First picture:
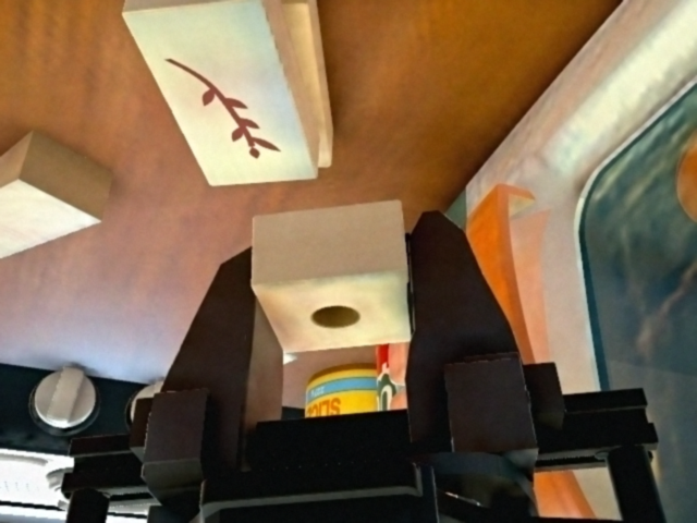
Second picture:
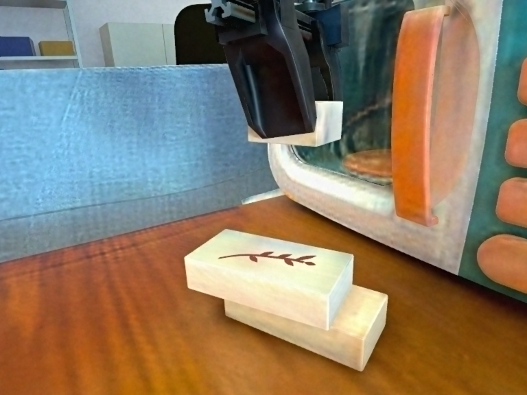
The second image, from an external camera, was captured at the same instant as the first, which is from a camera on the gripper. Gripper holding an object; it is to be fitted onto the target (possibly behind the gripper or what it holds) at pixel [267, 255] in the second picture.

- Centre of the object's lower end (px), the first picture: (336, 248)
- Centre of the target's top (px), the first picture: (231, 107)
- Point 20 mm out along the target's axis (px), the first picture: (222, 173)
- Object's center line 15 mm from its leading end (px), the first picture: (339, 311)
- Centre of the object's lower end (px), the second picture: (295, 140)
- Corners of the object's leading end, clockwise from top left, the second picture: (247, 141), (279, 135), (341, 139), (316, 147)
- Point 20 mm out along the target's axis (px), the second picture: (266, 209)
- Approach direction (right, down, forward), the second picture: [0.04, 0.94, 0.33]
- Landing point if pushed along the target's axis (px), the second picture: (296, 229)
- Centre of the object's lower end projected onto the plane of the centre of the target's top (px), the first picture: (343, 99)
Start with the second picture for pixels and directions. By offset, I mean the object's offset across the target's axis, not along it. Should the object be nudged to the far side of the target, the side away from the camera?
No
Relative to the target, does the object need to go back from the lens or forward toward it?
Forward toward the lens, 24 mm.
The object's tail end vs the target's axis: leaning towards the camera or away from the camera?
Away
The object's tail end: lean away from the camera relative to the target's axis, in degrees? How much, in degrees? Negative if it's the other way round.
4
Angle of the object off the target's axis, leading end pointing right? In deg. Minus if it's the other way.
-2
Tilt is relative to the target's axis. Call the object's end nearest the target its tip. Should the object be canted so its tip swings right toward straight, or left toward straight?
Right
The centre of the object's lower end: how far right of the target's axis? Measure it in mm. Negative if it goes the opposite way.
12
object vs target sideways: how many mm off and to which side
12 mm, right
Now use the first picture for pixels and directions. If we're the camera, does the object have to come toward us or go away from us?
away from us
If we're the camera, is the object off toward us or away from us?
toward us
